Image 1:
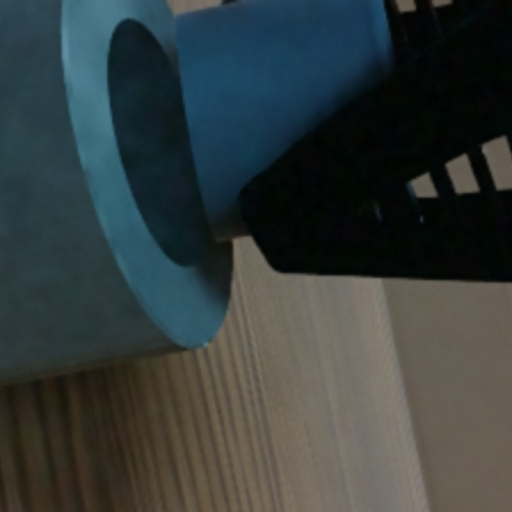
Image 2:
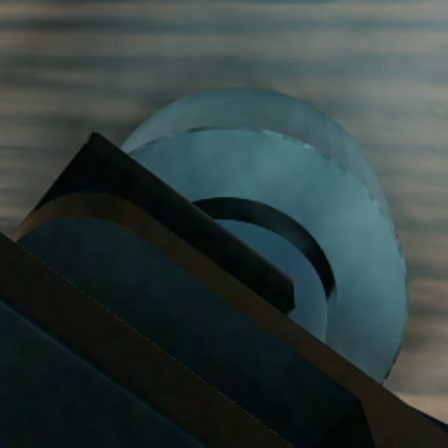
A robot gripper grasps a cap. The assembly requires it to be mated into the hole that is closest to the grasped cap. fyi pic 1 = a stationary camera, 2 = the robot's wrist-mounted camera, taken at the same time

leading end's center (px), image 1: (198, 129)
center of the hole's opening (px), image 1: (162, 143)
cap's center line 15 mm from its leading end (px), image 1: (305, 108)
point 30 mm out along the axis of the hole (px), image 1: (368, 85)
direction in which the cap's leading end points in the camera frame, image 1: [-0.96, 0.15, 0.22]
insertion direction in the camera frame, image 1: [-0.89, 0.19, 0.42]
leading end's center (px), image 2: (226, 306)
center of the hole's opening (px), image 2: (227, 302)
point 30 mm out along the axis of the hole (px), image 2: (212, 382)
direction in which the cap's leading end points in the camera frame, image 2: [0.13, -0.46, 0.88]
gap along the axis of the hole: 6.3 mm
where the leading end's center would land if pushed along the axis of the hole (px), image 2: (229, 292)
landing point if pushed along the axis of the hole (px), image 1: (157, 141)
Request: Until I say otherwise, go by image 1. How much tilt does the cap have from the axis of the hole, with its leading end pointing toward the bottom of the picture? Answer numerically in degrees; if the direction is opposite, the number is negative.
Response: -5
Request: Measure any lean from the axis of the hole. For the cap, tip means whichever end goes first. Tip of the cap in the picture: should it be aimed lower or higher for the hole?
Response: lower
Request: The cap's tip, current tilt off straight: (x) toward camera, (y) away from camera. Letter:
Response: x
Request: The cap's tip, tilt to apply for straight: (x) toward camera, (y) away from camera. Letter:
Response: y
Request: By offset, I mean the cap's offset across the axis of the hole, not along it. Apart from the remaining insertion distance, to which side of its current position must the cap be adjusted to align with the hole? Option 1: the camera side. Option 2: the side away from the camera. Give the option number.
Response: 2
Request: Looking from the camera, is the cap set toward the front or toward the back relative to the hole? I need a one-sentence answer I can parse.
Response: It is set toward the front.
